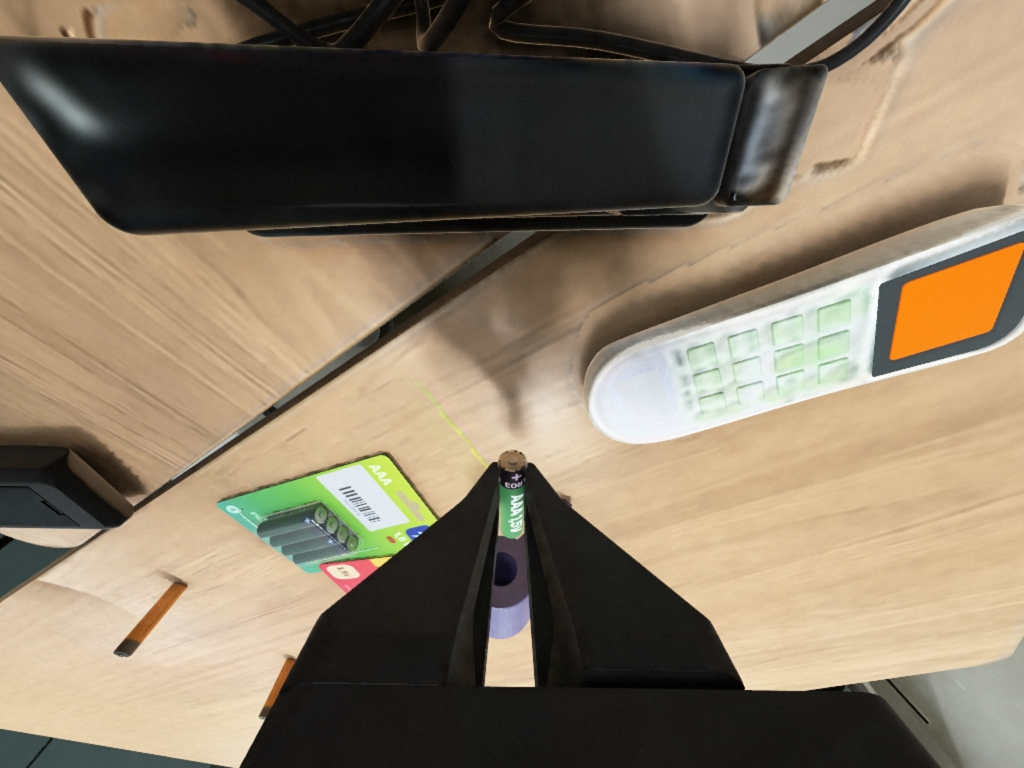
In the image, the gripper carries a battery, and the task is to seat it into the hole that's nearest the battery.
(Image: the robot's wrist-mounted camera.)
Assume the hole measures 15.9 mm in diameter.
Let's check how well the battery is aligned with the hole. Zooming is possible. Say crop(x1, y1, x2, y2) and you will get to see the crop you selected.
crop(420, 440, 610, 630)
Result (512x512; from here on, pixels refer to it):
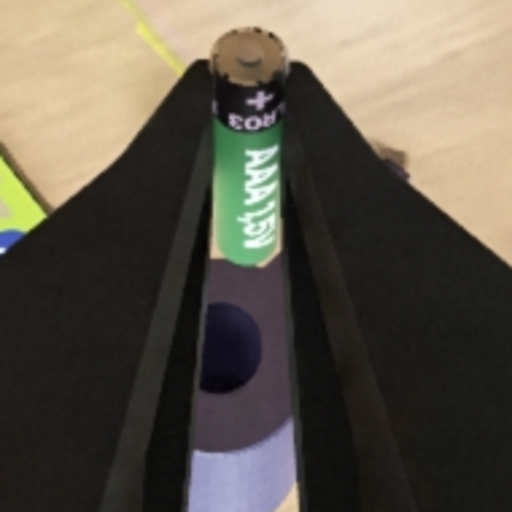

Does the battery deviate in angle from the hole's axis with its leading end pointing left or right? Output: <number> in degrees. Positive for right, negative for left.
0

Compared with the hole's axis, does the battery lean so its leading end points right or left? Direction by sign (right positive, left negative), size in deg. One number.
0

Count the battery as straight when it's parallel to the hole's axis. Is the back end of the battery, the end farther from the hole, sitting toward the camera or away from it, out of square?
Toward the camera

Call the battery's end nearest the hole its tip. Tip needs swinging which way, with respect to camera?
Toward the camera.
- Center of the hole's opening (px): [218, 346]
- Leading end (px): [247, 235]
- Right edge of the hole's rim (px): [262, 346]
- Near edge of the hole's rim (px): [217, 394]
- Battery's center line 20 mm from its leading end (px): [248, 161]
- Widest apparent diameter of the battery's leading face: 65 px
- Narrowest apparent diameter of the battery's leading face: 62 px
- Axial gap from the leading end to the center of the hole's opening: 34.6 mm
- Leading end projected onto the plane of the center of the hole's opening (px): [244, 348]
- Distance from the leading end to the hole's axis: 4.6 mm
